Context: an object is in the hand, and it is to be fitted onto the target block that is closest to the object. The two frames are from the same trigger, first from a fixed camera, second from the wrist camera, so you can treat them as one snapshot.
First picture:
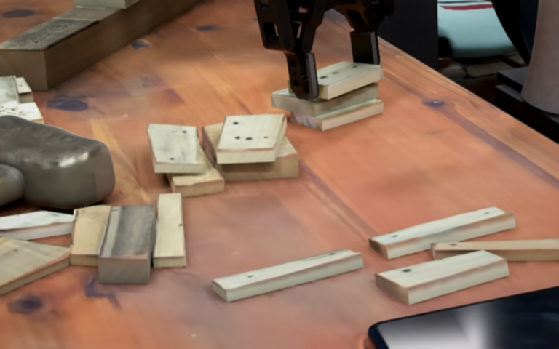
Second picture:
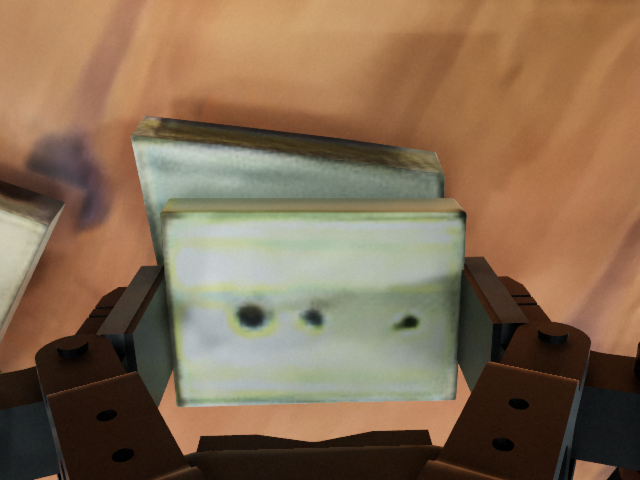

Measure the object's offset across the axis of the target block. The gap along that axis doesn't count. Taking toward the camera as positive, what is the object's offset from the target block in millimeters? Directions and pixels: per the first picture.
4.8 mm

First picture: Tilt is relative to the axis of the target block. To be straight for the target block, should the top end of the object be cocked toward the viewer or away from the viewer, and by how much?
Toward the viewer, 2°

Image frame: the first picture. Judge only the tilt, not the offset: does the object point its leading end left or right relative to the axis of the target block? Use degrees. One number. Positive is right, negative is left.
4

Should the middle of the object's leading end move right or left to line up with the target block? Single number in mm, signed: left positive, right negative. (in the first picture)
9.5

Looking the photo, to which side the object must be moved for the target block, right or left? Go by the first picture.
Left
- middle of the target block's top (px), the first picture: (324, 87)
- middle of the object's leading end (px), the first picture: (336, 86)
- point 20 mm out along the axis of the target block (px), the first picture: (323, 64)
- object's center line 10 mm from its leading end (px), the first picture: (334, 74)
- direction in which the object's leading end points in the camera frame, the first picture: [0.13, 0.94, 0.31]
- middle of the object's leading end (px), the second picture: (312, 292)
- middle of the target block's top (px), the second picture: (297, 249)
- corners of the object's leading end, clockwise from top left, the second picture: (164, 198), (456, 193), (445, 377), (182, 382)
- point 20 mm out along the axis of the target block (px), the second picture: (297, 291)
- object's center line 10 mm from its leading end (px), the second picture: (312, 311)
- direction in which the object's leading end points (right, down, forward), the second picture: [-0.01, -0.34, 0.94]
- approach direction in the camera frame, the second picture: [-0.03, -0.41, 0.91]
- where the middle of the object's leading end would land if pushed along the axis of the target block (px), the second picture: (312, 287)
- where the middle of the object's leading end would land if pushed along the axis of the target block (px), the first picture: (336, 89)
